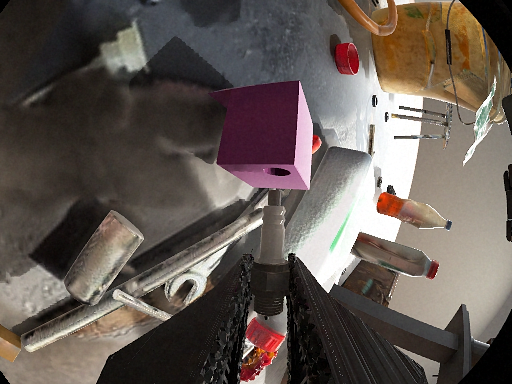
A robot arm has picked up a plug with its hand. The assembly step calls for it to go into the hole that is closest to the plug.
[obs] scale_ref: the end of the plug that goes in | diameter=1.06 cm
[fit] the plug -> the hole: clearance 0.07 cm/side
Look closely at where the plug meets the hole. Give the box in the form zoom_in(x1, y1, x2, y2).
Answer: zoom_in(190, 140, 340, 290)
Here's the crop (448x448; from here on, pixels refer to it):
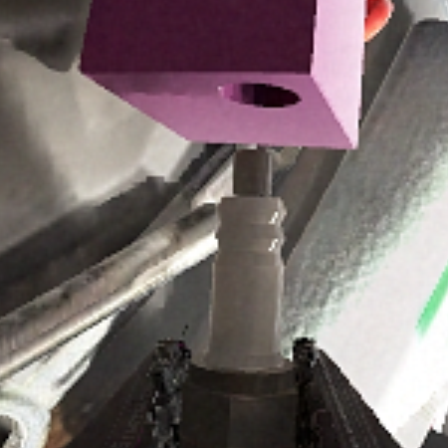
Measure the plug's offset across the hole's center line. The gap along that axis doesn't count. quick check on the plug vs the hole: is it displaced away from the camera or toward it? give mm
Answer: away from the camera, 4.6 mm
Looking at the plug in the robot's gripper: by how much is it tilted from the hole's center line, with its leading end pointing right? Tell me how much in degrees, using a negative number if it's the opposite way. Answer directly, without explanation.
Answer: -4.3
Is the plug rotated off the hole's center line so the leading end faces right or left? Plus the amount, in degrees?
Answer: 4.3° left
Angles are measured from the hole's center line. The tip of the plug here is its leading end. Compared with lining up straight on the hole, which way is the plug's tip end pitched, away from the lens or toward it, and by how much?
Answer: Toward the lens, 5.3°
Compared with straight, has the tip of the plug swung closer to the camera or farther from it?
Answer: closer
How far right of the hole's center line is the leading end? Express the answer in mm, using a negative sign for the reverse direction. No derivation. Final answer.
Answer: 0.0
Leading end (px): [253, 150]
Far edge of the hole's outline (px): [258, 106]
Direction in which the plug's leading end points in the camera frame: [0.05, -0.99, 0.10]
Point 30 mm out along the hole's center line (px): [235, 302]
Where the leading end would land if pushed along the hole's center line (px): [258, 104]
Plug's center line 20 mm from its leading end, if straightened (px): [237, 283]
